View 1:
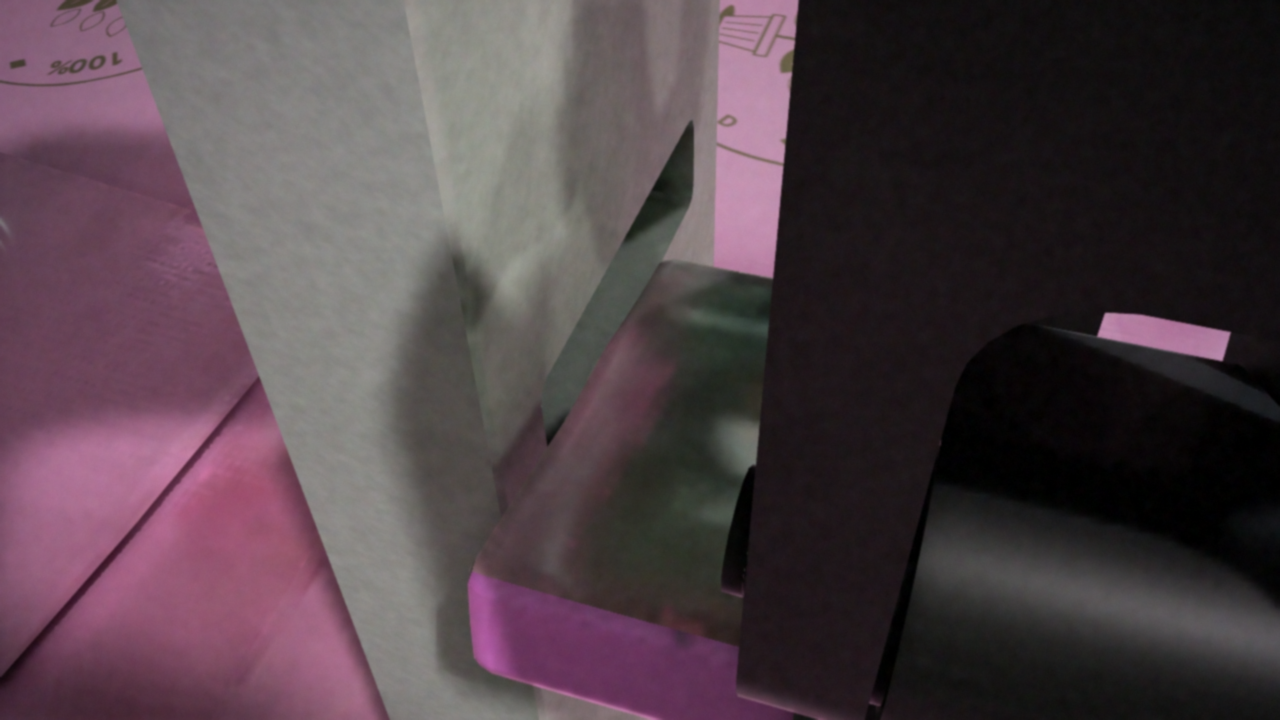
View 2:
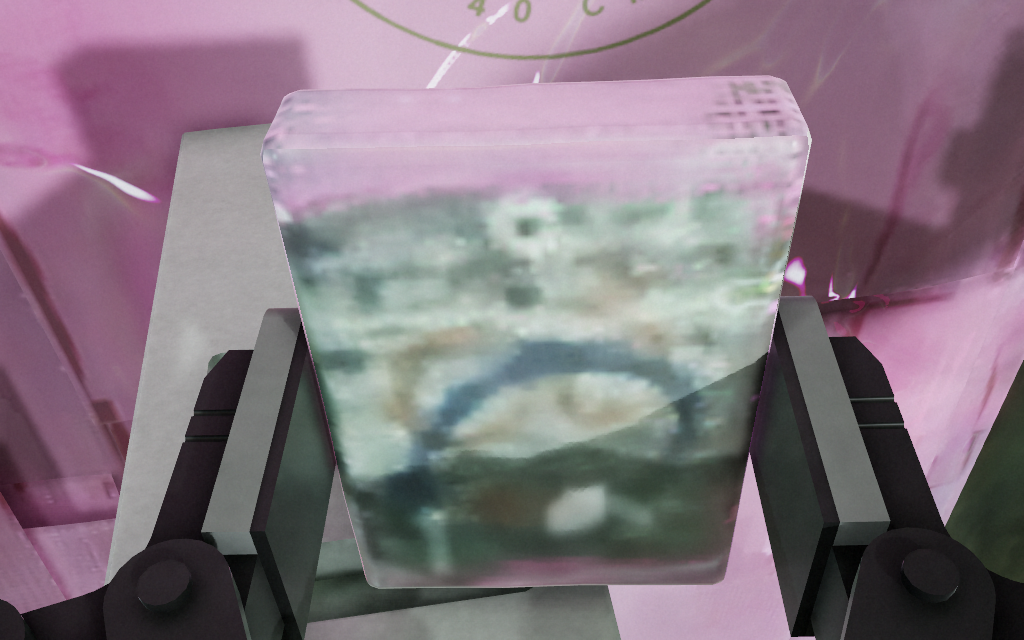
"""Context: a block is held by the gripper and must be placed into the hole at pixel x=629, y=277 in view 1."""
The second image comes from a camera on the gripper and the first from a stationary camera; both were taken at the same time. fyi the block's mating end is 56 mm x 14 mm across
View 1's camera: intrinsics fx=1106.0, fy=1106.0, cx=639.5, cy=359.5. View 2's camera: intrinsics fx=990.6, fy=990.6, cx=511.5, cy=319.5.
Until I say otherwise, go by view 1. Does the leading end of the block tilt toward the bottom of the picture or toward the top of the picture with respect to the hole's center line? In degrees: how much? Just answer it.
0 degrees
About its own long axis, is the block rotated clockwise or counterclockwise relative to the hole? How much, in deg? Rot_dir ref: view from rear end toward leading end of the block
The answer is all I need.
9 degrees clockwise
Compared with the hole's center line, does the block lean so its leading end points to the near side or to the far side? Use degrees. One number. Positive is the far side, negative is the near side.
-1
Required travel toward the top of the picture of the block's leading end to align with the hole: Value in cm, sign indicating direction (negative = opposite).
1.86
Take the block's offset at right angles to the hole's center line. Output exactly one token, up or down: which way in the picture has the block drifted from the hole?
down
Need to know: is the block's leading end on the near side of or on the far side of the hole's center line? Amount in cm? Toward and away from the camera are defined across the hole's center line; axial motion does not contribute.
2.36 cm to the near side
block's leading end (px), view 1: (575, 430)
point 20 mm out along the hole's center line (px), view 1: (783, 308)
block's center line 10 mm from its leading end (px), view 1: (665, 452)
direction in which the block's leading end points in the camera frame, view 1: [-0.95, -0.21, 0.23]
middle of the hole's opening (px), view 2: (360, 575)
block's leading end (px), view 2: (544, 555)
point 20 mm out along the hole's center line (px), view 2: (342, 501)
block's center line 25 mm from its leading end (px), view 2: (542, 453)
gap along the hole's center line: 0.43 cm
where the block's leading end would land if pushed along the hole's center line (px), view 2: (544, 570)
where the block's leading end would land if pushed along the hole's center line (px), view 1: (537, 421)
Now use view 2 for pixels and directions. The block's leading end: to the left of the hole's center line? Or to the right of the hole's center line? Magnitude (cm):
2.98 cm right
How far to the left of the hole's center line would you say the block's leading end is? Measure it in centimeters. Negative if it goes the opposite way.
-2.98
